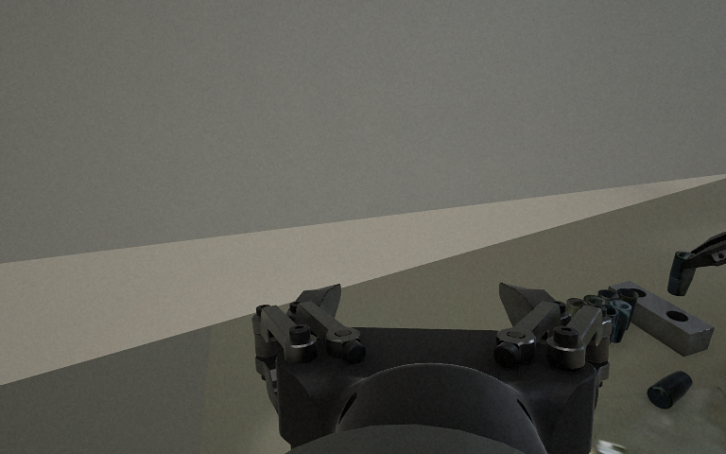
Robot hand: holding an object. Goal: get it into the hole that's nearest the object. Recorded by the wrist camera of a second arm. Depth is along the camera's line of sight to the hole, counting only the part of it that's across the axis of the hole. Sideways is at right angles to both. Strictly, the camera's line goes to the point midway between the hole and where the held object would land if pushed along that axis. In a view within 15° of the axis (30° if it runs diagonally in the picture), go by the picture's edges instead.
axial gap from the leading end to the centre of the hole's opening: 26.4 mm
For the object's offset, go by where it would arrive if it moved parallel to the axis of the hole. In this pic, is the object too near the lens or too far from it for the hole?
Too far
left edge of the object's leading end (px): x=667, y=289
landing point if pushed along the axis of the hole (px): x=671, y=309
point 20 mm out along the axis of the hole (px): x=681, y=302
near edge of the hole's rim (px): x=675, y=320
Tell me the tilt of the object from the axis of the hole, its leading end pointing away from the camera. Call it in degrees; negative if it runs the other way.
+1
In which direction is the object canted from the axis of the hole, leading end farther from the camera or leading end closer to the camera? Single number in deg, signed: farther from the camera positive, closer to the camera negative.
+1
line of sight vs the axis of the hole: 60°
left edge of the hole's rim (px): x=666, y=313
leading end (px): x=676, y=292
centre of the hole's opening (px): x=677, y=316
